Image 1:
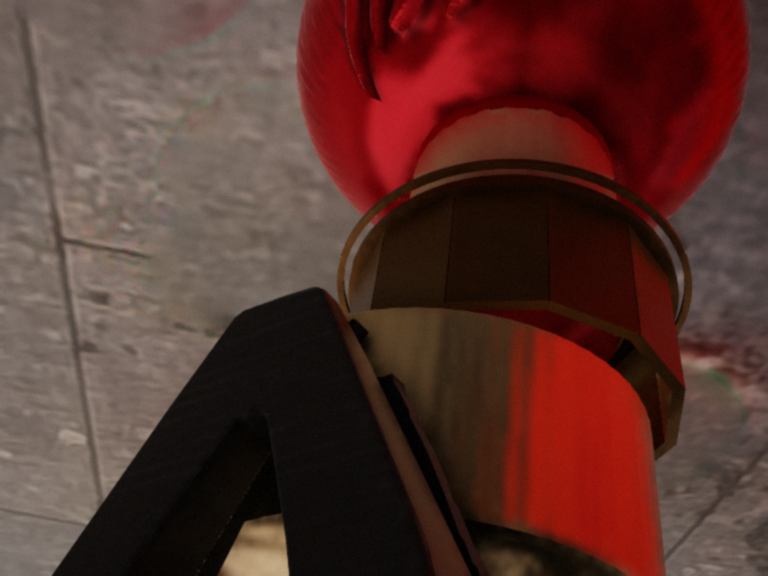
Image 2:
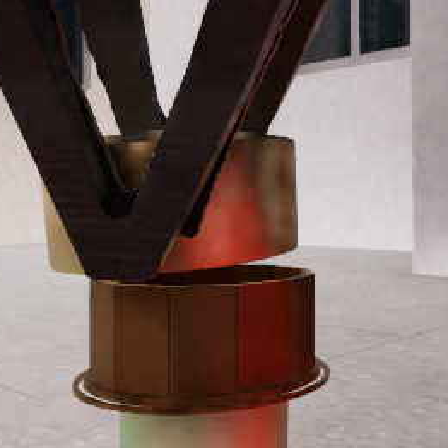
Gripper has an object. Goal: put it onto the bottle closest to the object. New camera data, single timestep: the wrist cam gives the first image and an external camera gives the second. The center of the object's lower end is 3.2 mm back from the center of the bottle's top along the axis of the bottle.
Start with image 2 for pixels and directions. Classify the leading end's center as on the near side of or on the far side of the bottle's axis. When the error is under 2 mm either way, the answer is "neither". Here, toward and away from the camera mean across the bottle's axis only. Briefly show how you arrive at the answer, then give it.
Image 2: leading end at (179, 255), bottle at (206, 272)
Image 1: leading end at (443, 428), bottle at (505, 416)
Let g be the gap along the axis, d the offset away from image 2's camera, and s the offset to the right in image 2
s ≈ -5.1 mm
In image 2 it looks 3.7 mm out along the axis: 0.99 g + 0.1 d = 3.7
In image 1 it looks -7.2 mm across the axis (right is positive): -0.59 d + 0.81 s = -7.2
Solving: g = 3.2 mm, d = 5.2 mm
Answer: far side
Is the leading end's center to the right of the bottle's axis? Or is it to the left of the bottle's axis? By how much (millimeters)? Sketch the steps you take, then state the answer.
Leading end at (179, 255), bottle at (206, 272)
Gap along the axis ≈ 3.2 mm
Pushed straight on, it lands at (179, 270)
Its miss has a component of 26.7 px left
Scale that way ≈ 5.23 px/mm
Offset = 26.7 / 5.23 = 5.1 mm
Answer: left, 5.1 mm
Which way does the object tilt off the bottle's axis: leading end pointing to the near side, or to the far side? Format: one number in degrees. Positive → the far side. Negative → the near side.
3
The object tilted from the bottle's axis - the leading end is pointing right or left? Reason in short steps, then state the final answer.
Leading end at (179, 255)
10 mm back along its center line: (176, 205)
If it were straight, that would be at (179, 205)
The difference has a component of 3.2 px left
At about 5.18 px/mm, that's 3.2 / 5.18 = 0.6 mm
Its rear end leans asin(0.6 / 10) = 3° that way, so its leading end points right
Answer: right
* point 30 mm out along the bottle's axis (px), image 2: (205, 118)
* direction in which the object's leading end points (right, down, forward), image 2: [0.06, 1.00, 0.04]
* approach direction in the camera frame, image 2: [0.01, 1.00, -0.02]
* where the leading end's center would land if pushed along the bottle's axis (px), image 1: (445, 407)
